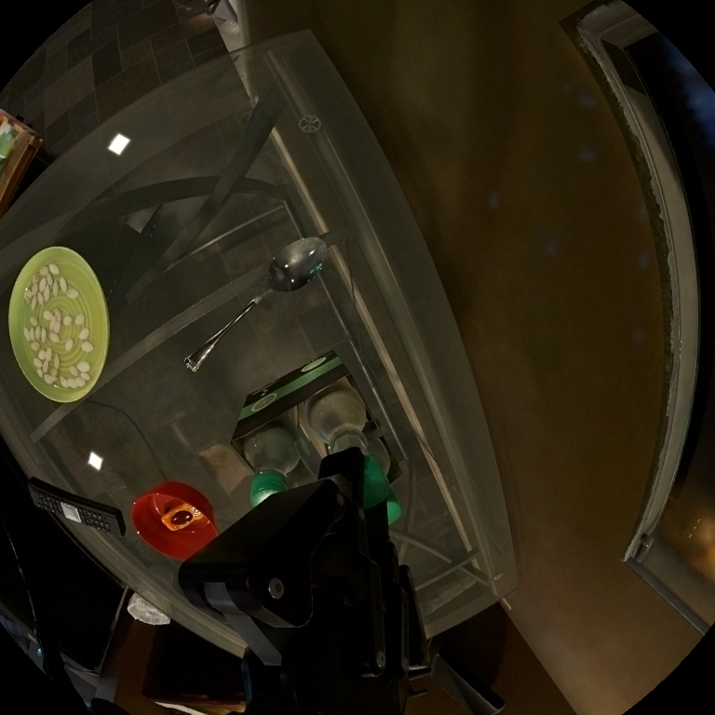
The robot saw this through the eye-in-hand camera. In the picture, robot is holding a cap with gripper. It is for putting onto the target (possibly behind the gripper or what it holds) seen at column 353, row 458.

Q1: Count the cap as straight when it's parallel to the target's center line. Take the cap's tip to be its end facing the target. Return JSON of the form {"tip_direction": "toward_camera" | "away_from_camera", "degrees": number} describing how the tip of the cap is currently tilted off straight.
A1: {"tip_direction": "toward_camera", "degrees": 4}

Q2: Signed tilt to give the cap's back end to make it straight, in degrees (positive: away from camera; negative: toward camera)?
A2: -4°

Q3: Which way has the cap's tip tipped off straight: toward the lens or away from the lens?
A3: Toward the lens, by 4°.

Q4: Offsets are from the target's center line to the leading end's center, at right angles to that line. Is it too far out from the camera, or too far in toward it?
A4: Too far in toward the camera, 4.8 mm.
